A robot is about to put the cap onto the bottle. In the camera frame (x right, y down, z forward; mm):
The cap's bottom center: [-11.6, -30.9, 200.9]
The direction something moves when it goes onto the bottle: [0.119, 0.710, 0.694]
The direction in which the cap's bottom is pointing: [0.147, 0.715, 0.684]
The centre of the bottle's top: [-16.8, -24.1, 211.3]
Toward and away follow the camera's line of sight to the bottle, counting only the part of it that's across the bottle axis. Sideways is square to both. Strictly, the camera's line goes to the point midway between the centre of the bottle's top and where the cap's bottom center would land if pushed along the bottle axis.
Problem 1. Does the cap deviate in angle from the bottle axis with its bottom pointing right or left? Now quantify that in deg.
1° right
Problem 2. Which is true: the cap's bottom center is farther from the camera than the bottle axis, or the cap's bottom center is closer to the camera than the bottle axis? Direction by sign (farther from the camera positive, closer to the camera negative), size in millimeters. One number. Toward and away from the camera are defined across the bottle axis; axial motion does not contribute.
-4
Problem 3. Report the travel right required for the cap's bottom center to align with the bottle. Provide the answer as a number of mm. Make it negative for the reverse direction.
-6
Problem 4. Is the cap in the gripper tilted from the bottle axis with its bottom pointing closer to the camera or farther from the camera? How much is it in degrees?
1° closer
